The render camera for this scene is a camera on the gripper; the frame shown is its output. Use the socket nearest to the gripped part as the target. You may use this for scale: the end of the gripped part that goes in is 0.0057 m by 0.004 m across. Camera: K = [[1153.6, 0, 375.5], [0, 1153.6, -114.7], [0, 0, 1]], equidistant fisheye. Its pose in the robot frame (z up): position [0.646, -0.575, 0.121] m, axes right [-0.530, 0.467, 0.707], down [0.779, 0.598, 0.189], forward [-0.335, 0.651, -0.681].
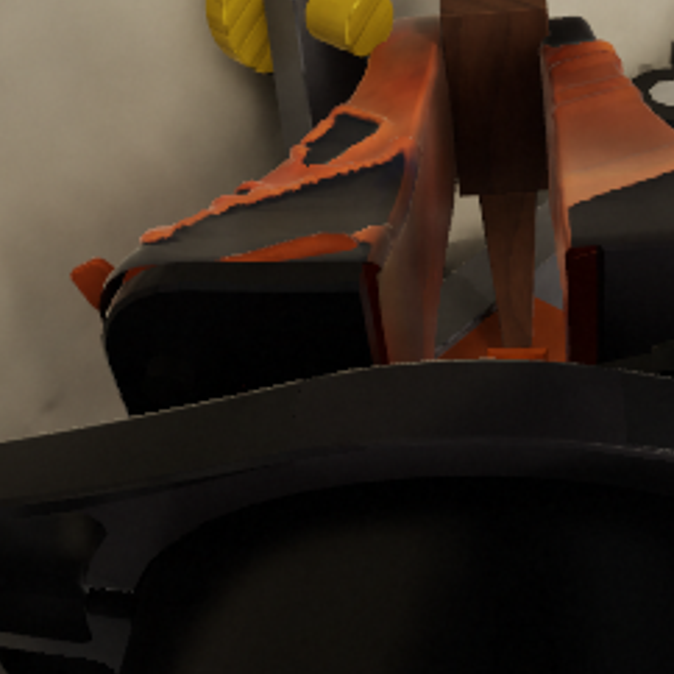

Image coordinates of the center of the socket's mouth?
[517, 360]
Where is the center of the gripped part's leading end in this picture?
[517, 339]
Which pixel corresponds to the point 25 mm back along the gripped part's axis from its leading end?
[510, 238]
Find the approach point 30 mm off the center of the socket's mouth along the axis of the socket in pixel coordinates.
[510, 222]
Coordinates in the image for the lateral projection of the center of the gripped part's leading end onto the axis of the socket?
[517, 355]
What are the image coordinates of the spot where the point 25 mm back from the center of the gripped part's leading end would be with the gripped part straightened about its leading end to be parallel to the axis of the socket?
[511, 226]
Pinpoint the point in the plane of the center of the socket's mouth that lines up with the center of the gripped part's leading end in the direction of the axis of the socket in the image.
[517, 344]
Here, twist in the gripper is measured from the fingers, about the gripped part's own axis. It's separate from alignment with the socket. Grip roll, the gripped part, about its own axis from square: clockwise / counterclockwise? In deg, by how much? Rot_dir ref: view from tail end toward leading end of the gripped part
Hard to tell from this view: probably between 5 degrees clockwise and 24 degrees counterclockwise. I'd look again from closer, or from another side.
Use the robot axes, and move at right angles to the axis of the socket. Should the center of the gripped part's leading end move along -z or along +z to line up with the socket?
+z
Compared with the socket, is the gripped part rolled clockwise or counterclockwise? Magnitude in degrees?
Hard to tell from this view: probably between 11 degrees clockwise and 18 degrees counterclockwise. I'd look again from closer, or from another side.
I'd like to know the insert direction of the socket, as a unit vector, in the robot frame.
[0.55, 0.83, 0.02]
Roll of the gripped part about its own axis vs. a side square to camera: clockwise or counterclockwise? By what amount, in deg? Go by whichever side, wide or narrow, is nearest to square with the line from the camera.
Unclear from this view: probably between 24 degrees clockwise and 4 degrees counterclockwise. A closer look or another angle would help.
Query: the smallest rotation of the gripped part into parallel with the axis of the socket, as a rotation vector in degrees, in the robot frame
[4, -2, -5]
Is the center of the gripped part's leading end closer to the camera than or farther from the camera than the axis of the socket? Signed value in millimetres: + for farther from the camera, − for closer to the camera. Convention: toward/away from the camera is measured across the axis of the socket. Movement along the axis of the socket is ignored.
+4.1
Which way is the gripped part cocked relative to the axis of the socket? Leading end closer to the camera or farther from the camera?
Farther
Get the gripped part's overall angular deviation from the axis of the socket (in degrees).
7
